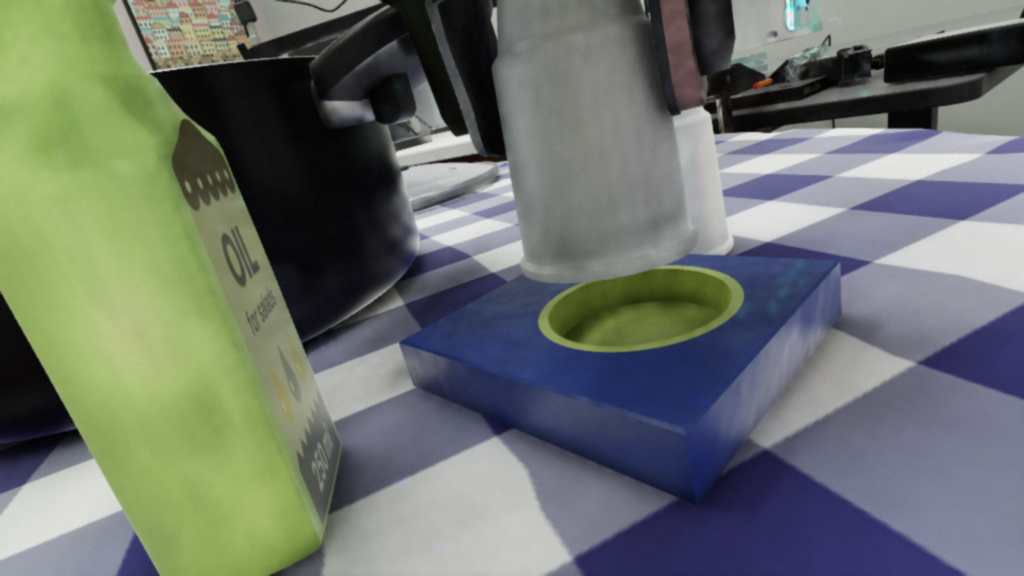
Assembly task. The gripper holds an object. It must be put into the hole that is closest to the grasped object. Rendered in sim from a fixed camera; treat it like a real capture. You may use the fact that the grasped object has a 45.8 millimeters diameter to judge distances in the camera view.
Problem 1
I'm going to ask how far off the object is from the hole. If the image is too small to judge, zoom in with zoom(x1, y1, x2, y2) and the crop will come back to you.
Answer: zoom(380, 0, 950, 570)
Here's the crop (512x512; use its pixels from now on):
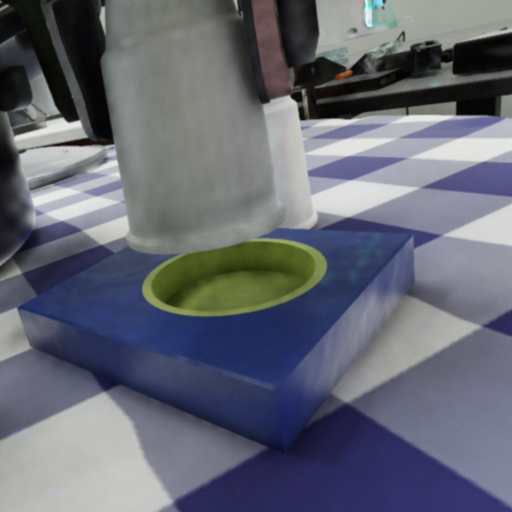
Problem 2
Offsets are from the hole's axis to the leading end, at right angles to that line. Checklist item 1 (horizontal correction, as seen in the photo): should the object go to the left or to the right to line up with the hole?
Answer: Right
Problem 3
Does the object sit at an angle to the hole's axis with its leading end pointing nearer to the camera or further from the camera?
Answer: Nearer
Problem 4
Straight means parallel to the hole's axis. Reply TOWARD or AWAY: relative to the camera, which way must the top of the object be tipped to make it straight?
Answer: TOWARD
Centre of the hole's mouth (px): (229, 271)
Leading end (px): (204, 228)
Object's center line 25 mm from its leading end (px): (189, 141)
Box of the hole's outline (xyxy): [151, 241, 315, 310]
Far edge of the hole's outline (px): (223, 244)
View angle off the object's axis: 75.6°
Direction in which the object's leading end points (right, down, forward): [0.21, 0.94, 0.28]
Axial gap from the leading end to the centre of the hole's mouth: 14.5 mm
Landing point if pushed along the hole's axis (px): (212, 273)
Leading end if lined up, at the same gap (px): (221, 225)
